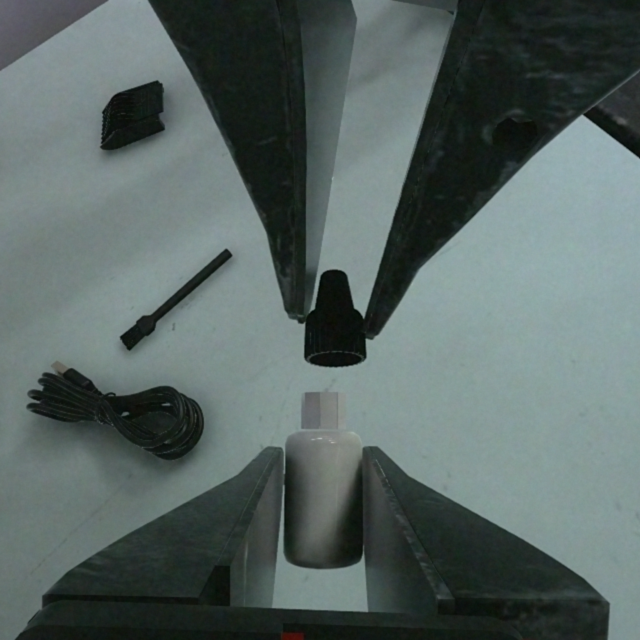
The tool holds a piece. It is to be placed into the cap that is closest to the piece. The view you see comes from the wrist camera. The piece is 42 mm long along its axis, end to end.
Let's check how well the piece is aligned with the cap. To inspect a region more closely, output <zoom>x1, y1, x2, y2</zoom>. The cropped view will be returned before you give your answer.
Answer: <zoom>220, 280, 470, 530</zoom>
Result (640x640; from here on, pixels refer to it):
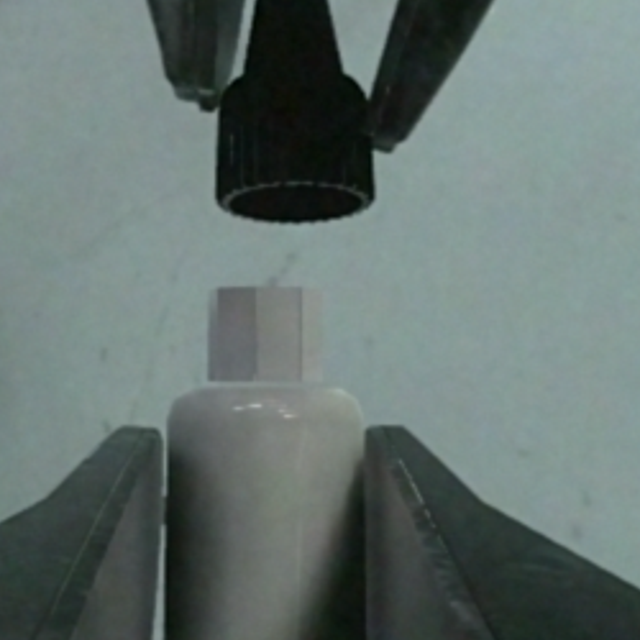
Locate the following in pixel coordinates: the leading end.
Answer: (265, 290)
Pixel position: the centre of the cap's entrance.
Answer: (295, 204)
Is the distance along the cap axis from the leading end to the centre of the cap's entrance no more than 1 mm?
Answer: No
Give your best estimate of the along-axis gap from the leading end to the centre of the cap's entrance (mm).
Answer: 6.5 mm
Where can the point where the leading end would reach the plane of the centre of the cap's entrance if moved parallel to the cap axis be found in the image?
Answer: (265, 229)
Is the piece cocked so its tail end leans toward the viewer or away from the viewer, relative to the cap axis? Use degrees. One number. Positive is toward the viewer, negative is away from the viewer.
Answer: -8
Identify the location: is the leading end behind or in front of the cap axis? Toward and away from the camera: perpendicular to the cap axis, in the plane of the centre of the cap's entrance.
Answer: Behind
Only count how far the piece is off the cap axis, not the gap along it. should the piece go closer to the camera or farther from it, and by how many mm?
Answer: closer to the camera, 9.3 mm
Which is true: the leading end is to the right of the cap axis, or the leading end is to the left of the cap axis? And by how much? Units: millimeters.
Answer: Left, 3.1 mm
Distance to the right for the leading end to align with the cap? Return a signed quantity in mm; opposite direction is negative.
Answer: 3.1
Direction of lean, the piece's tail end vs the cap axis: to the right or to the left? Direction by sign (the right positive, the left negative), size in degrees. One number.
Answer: -1
